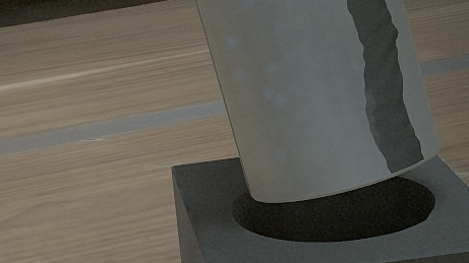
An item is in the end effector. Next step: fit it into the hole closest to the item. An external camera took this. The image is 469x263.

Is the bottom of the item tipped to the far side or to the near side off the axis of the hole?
Near side

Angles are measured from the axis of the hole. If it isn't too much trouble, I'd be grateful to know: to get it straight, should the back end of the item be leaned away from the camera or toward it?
Toward
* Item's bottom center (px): [343, 173]
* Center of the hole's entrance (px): [332, 204]
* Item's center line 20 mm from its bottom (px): [321, 92]
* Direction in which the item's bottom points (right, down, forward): [0.29, 0.94, 0.17]
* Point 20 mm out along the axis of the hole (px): [326, 124]
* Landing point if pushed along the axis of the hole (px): [345, 202]
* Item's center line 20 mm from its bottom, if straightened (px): [338, 92]
